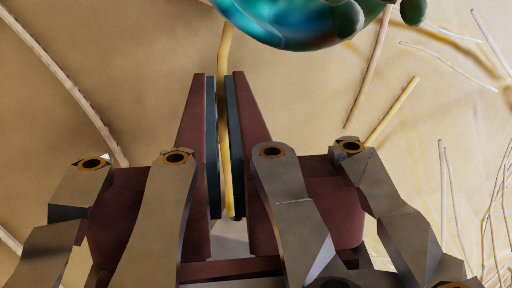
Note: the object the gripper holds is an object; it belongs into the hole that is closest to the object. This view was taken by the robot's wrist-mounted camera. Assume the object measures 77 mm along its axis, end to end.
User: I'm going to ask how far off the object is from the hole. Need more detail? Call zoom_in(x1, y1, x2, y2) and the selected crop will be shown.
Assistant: zoom_in(200, 140, 300, 240)
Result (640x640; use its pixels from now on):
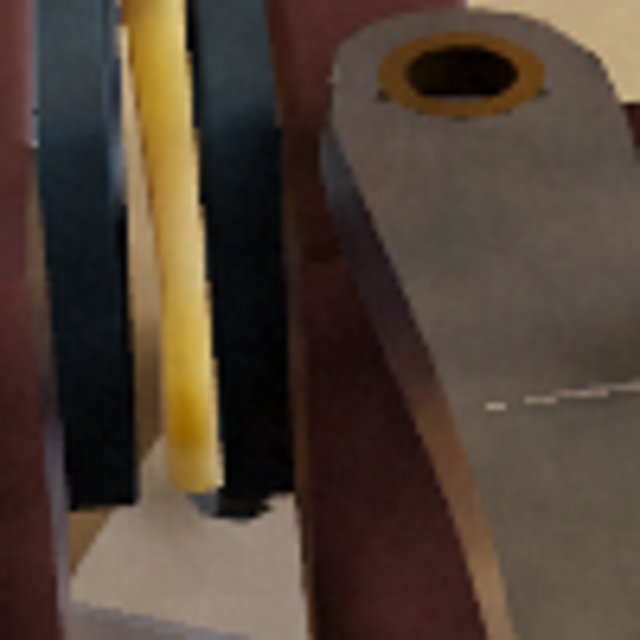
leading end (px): (194, 483)
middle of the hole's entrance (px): (230, 502)
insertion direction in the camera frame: [-0.11, 0.95, 0.30]
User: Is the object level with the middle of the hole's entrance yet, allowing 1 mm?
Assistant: yes
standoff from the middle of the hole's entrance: 0.4 mm
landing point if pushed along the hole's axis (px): (193, 488)
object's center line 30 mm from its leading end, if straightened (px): (242, 43)
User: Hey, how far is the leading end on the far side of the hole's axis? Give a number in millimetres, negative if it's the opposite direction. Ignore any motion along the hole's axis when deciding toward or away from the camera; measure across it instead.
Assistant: 1.4
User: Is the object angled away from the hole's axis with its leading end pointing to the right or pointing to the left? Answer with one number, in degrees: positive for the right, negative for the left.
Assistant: 8
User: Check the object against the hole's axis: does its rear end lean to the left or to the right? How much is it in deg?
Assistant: left, 8°
